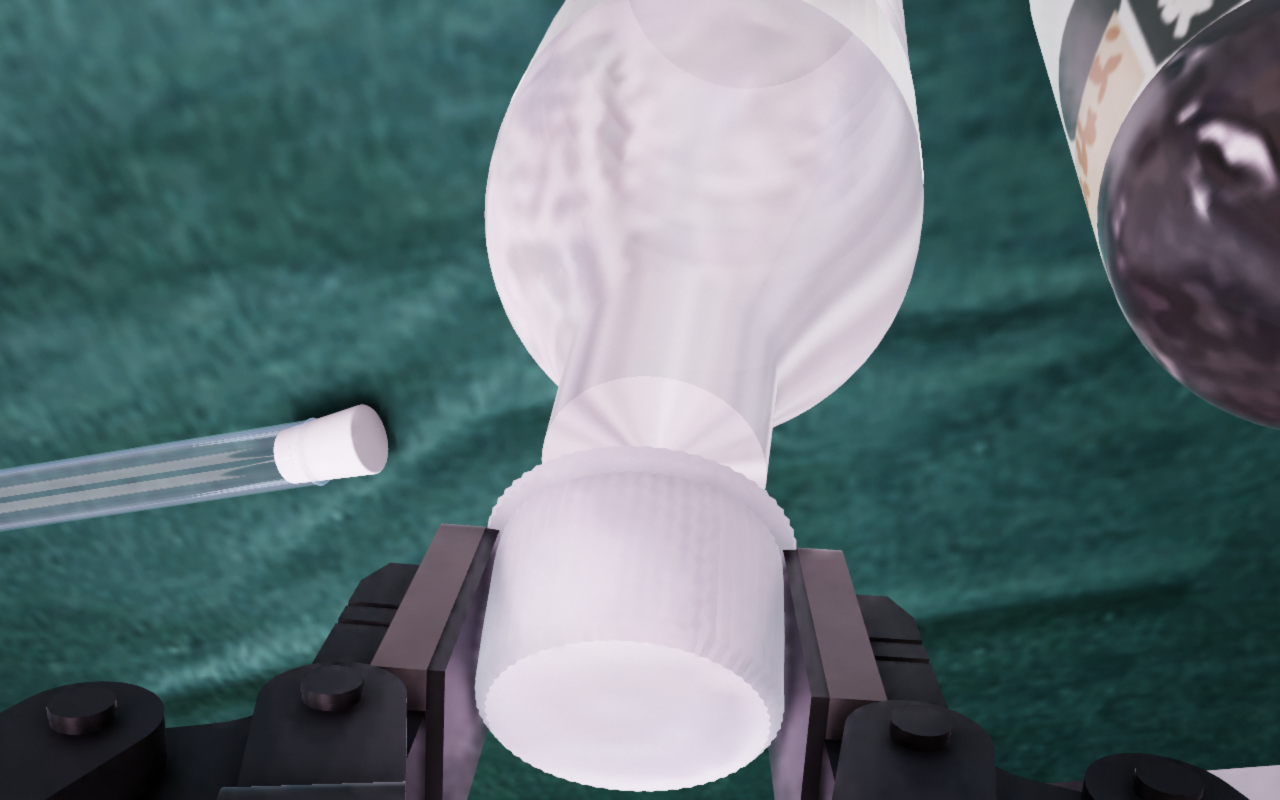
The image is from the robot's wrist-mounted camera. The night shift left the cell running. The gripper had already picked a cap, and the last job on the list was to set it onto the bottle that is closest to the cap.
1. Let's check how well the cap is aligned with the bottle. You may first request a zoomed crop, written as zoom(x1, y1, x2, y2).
zoom(380, 210, 970, 800)
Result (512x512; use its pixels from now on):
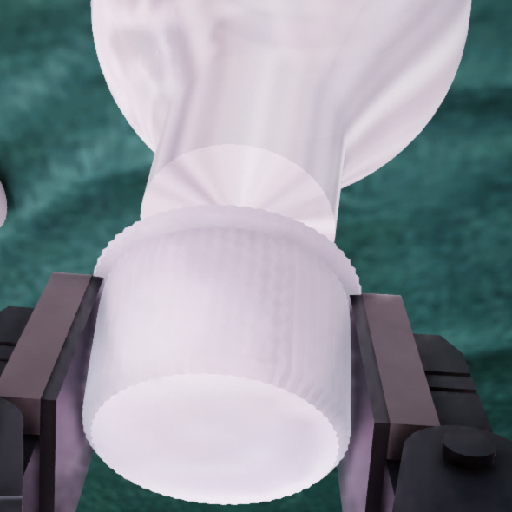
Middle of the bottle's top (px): (237, 227)
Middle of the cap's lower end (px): (226, 293)
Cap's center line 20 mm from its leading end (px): (215, 428)
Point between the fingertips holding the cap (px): (220, 373)
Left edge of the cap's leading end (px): (93, 277)
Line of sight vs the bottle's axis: 38 degrees
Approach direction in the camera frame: [0.12, -0.56, 0.82]
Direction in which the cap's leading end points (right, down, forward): [0.07, -0.72, 0.69]
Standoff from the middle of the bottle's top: 8 mm
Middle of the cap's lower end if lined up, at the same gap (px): (229, 266)
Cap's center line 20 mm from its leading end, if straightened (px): (205, 406)
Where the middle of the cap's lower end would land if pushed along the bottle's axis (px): (233, 254)
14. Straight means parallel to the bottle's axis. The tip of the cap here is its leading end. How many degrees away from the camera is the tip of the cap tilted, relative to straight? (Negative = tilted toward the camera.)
-11°
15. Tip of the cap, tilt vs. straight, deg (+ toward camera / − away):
11°
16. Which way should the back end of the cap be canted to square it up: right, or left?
It should be canted left.
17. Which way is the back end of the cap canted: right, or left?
It's canted right.
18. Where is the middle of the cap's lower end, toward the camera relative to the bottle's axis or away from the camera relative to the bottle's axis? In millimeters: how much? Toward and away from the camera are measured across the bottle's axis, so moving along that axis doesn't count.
Away, 5 mm
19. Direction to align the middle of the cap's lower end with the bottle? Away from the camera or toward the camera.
Toward
